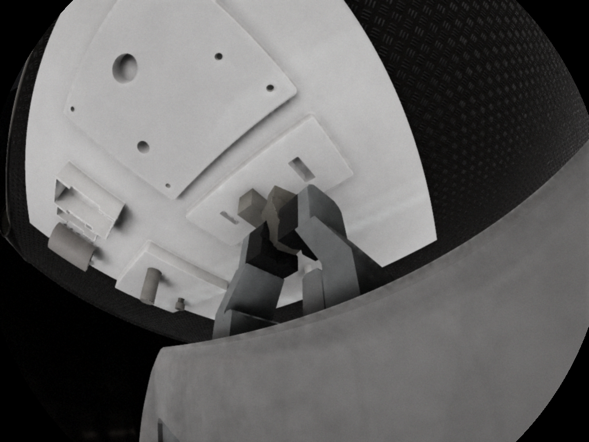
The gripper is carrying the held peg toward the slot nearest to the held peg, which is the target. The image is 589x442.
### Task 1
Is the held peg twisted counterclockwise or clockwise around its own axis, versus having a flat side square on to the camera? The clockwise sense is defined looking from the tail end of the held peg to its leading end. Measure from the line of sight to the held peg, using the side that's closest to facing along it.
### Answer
clockwise
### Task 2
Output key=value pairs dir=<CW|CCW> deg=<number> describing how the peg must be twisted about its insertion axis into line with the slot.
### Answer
dir=CW deg=24
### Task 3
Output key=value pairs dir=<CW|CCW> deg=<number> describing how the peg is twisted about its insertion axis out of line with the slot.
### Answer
dir=CCW deg=24
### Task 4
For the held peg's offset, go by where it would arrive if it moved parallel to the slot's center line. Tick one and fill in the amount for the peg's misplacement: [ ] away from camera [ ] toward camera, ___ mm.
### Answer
Toward camera, 12.5 mm
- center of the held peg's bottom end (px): (289, 198)
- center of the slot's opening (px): (302, 170)
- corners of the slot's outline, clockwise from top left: (287, 163), (297, 156), (315, 177), (306, 183)
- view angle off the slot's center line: 35°
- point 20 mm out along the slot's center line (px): (306, 191)
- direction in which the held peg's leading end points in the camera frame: [-0.02, -0.73, 0.68]
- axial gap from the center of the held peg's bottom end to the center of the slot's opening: 37.9 mm
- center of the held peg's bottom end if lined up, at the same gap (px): (311, 214)
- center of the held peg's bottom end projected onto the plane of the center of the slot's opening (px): (285, 155)
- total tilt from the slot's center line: 4°
